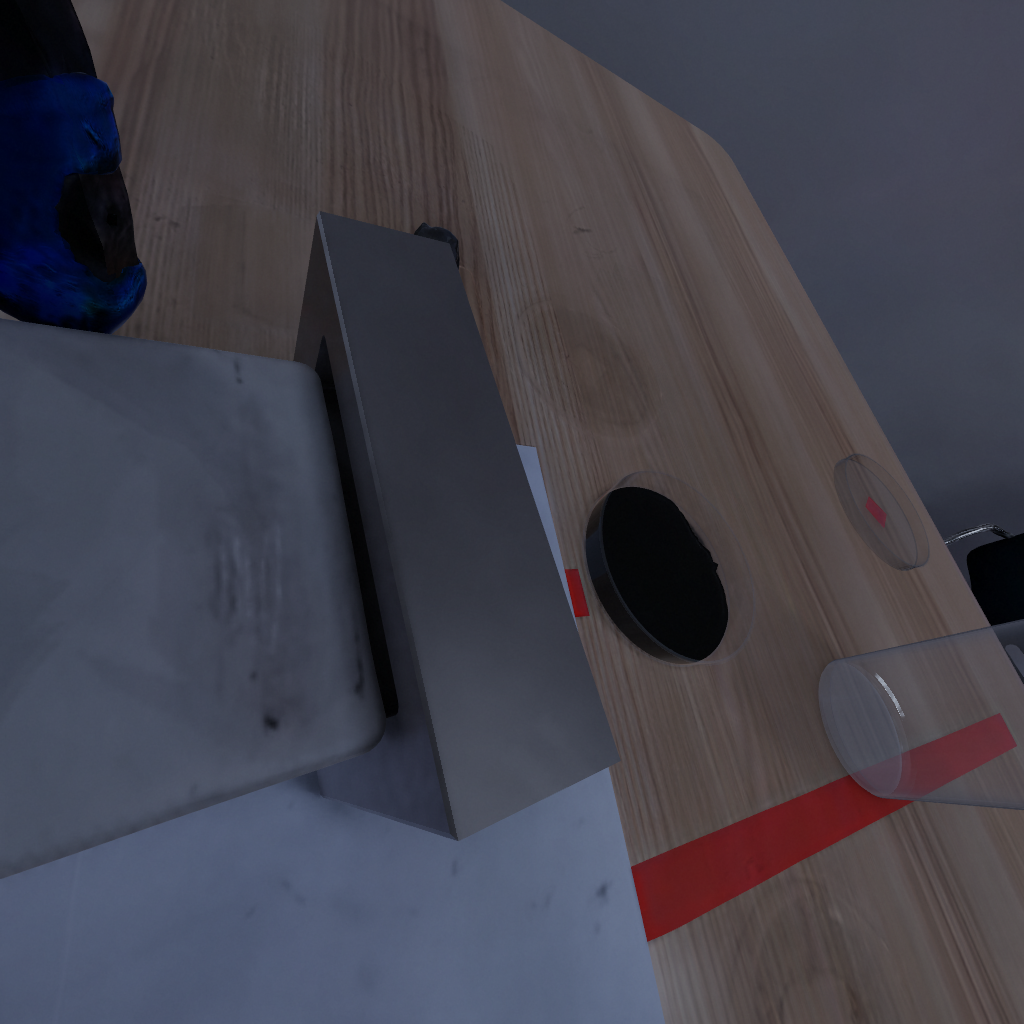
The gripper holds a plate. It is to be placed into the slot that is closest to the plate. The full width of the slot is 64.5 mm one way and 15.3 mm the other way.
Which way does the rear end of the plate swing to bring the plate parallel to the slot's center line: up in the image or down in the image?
Down
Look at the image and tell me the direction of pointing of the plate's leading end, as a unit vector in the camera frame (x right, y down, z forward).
[0.79, -0.03, 0.61]
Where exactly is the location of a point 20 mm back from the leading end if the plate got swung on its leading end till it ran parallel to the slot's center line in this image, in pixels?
[194, 558]
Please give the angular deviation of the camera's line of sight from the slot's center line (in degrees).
76
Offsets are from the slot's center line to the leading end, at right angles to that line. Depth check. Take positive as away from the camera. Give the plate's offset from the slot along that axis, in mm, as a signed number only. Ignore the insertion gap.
-1.7
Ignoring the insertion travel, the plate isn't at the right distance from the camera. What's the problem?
It's too close to the camera.
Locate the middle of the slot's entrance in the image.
[347, 515]
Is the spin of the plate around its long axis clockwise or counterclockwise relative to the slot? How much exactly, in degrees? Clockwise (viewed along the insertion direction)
0 degrees
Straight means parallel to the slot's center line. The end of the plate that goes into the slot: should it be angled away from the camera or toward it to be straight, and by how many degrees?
Toward the camera, 5°
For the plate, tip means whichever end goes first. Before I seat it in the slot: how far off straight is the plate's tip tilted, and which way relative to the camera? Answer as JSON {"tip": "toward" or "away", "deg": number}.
{"tip": "away", "deg": 5}
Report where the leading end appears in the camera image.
[343, 542]
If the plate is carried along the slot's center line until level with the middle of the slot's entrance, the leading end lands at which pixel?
[352, 542]
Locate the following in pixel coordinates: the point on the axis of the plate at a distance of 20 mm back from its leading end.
[194, 553]
